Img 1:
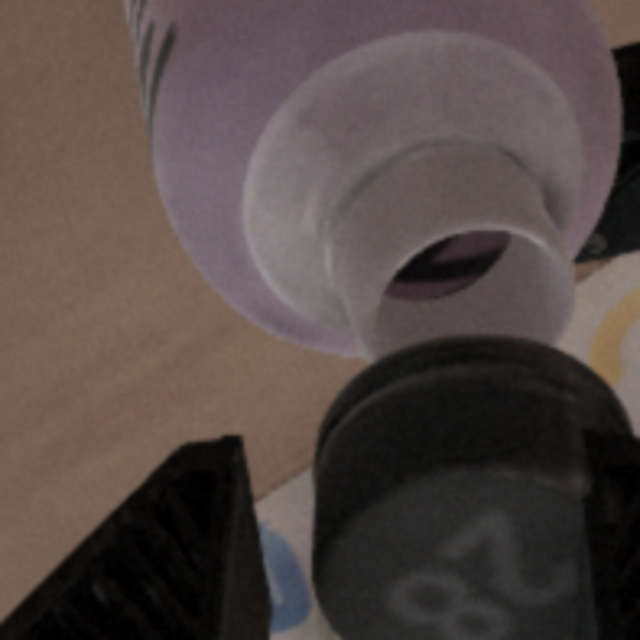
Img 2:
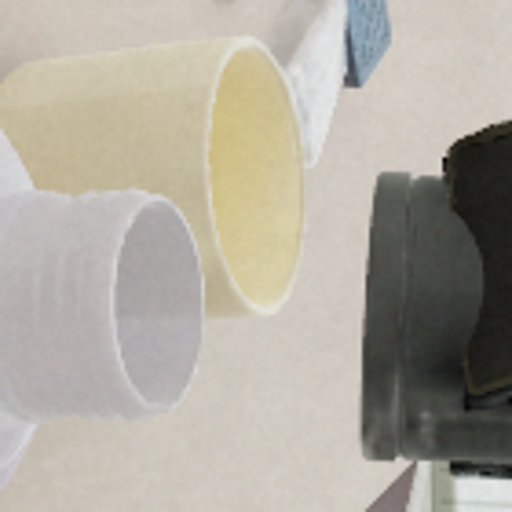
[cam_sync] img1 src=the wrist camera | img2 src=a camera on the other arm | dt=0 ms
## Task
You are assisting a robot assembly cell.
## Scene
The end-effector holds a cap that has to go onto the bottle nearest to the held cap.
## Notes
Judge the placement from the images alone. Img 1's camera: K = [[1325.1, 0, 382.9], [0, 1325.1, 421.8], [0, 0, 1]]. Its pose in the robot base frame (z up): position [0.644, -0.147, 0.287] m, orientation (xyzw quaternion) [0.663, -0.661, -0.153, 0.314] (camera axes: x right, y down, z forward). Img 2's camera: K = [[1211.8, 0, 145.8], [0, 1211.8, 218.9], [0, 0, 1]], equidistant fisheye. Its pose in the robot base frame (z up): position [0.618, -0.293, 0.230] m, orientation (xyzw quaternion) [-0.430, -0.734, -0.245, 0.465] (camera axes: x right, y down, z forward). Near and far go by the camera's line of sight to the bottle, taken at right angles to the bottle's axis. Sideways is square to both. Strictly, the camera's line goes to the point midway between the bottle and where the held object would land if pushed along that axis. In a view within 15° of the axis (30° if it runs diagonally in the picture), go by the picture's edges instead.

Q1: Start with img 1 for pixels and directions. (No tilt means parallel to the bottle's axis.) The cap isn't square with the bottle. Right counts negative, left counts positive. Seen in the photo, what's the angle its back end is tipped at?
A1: 13°
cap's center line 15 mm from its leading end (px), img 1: [479, 572]
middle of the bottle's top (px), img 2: [161, 305]
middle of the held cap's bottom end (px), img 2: [371, 315]
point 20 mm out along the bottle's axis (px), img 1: [525, 429]
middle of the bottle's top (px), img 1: [471, 315]
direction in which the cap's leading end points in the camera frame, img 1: [0.02, -0.65, 0.76]
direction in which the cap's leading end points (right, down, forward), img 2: [-0.97, -0.04, 0.24]
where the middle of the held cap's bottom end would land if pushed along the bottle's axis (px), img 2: [182, 317]
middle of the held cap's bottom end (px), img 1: [473, 457]
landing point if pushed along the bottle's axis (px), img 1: [420, 328]
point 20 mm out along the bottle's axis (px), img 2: [337, 302]
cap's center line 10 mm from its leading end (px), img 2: [465, 320]

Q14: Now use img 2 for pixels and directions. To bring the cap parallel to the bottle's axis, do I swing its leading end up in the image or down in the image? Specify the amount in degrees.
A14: down, 4°

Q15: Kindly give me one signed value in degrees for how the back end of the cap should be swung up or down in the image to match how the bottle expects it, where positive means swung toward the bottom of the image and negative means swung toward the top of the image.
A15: -4°
